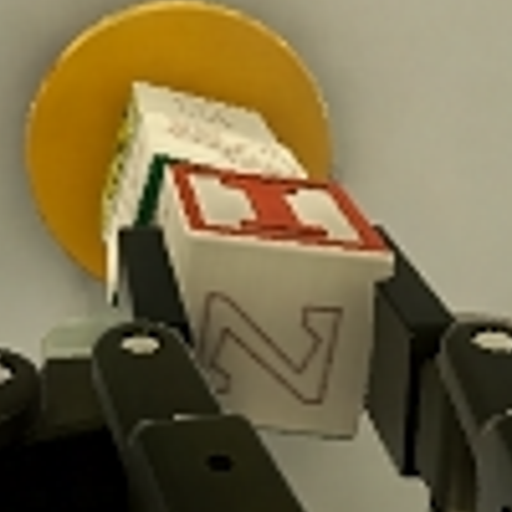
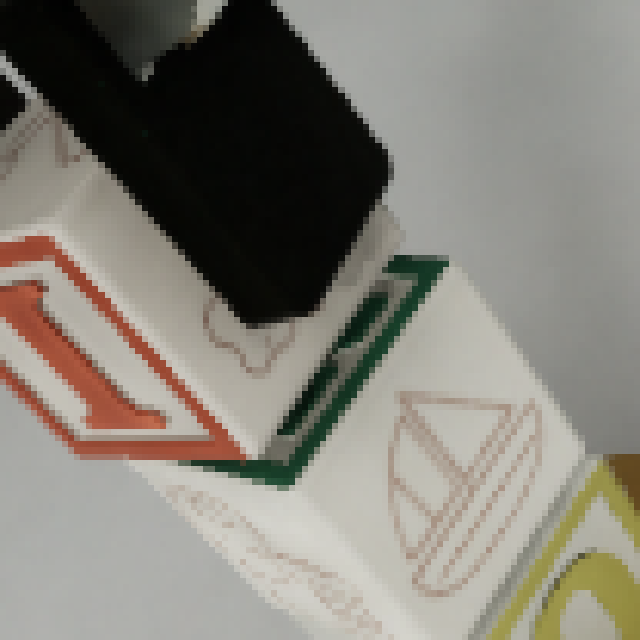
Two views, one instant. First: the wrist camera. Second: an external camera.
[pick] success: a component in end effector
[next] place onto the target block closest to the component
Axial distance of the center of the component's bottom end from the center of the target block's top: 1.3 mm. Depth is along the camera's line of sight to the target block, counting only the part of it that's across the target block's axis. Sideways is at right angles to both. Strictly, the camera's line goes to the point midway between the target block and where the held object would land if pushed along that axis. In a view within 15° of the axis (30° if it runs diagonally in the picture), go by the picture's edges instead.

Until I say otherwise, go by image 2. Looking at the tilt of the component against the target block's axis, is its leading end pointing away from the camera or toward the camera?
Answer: toward
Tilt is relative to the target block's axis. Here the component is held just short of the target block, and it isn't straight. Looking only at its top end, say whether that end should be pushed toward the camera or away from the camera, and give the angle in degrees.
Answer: Toward the camera, 3°
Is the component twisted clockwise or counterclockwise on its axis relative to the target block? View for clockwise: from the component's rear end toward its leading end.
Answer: counterclockwise
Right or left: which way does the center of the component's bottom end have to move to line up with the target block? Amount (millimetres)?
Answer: 3 mm right
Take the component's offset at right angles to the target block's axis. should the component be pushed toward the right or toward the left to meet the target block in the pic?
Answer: toward the right
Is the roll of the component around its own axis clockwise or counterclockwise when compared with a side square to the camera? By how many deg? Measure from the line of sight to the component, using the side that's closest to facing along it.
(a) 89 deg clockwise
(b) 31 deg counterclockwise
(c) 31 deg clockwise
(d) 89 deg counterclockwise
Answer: b
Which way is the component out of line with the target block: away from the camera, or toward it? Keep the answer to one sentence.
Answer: It is out of line away from the camera.
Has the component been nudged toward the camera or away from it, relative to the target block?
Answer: Away from it
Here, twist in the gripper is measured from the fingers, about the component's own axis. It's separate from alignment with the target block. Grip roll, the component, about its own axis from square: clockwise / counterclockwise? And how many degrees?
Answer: 8 deg clockwise
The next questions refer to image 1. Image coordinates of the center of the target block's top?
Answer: (213, 251)
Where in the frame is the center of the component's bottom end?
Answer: (238, 253)
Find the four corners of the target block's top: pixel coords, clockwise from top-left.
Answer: (152, 148), (323, 193), (272, 351), (106, 307)
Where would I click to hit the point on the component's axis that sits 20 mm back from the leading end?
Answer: (260, 307)
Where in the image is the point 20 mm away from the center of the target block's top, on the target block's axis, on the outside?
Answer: (227, 298)
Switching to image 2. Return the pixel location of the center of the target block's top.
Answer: (277, 354)
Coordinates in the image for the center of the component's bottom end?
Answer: (239, 351)
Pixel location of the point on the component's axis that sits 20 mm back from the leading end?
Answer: (119, 211)
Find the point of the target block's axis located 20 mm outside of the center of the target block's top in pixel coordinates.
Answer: (157, 217)
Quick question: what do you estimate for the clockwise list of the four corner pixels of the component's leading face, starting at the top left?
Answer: (223, 261), (413, 235), (260, 466), (78, 463)
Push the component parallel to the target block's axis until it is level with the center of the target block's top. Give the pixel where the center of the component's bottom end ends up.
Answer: (247, 359)
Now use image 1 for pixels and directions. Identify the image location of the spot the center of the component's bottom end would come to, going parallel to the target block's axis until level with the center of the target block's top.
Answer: (237, 251)
